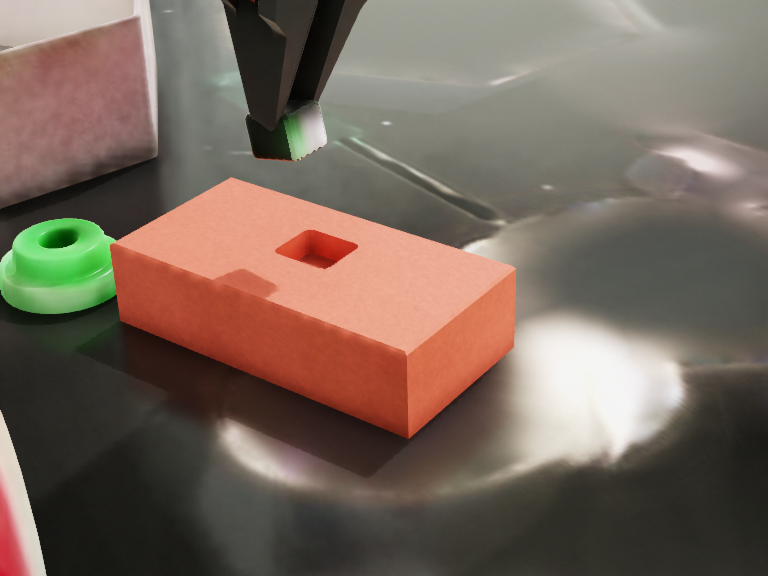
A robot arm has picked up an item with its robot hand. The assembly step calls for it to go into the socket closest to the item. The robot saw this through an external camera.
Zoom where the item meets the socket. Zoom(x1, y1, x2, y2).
zoom(200, 50, 430, 280)
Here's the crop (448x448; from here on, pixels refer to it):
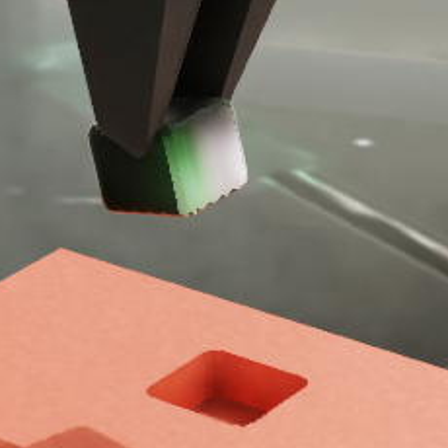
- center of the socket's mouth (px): (227, 386)
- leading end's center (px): (177, 200)
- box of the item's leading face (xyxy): [100, 180, 255, 221]
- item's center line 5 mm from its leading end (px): (168, 159)
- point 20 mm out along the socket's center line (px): (218, 237)
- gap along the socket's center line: 25.5 mm
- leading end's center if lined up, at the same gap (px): (215, 194)
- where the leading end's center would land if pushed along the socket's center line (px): (191, 394)
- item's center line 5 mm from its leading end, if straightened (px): (175, 161)
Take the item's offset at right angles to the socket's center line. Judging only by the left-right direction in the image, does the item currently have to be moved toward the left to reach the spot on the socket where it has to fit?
No
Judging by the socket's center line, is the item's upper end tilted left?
yes
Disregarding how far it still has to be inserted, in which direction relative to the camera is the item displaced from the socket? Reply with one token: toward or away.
toward
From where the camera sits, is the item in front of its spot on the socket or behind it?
in front
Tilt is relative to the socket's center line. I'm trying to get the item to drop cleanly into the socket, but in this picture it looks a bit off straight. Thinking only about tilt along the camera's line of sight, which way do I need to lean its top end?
Toward the camera
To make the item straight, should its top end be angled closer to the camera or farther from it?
It should be angled closer to the camera.
